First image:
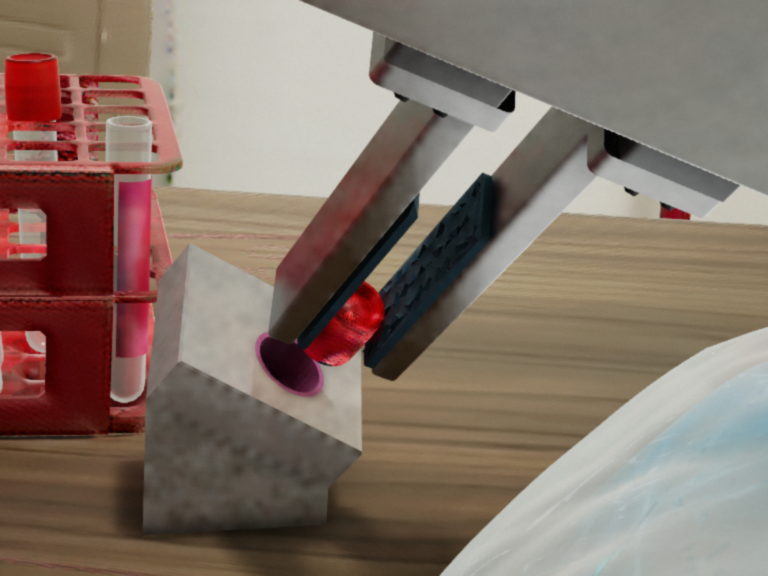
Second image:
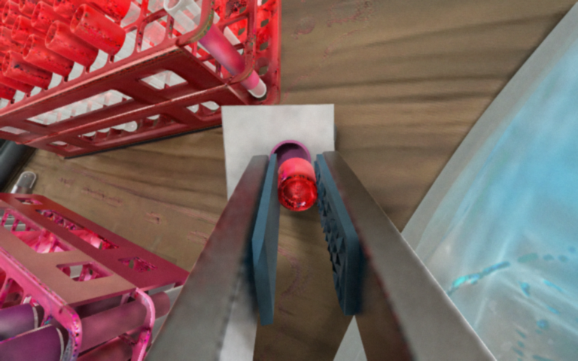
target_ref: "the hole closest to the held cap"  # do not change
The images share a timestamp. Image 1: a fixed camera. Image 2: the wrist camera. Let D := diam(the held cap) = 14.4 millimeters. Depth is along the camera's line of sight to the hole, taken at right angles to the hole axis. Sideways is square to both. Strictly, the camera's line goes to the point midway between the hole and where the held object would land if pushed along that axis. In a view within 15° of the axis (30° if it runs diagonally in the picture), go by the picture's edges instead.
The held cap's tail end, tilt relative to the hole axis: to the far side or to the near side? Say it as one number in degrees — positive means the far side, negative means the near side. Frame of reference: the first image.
-18

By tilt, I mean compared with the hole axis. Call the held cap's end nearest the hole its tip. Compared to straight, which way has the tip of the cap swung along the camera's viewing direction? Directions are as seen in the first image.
Away from the camera

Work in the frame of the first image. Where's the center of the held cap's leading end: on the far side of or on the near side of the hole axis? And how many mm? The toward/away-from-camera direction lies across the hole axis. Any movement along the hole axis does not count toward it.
near side, 4 mm

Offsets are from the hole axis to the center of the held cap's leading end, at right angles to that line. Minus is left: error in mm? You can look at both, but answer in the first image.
2 mm
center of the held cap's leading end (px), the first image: (325, 338)
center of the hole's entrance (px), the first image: (289, 363)
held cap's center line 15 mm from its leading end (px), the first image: (355, 306)
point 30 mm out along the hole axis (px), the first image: (365, 280)
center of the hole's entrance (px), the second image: (290, 161)
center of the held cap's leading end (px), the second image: (296, 174)
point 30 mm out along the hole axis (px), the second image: (302, 169)
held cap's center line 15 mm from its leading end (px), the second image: (297, 192)
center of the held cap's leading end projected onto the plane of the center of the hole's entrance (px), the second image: (291, 170)
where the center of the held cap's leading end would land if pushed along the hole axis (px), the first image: (290, 376)
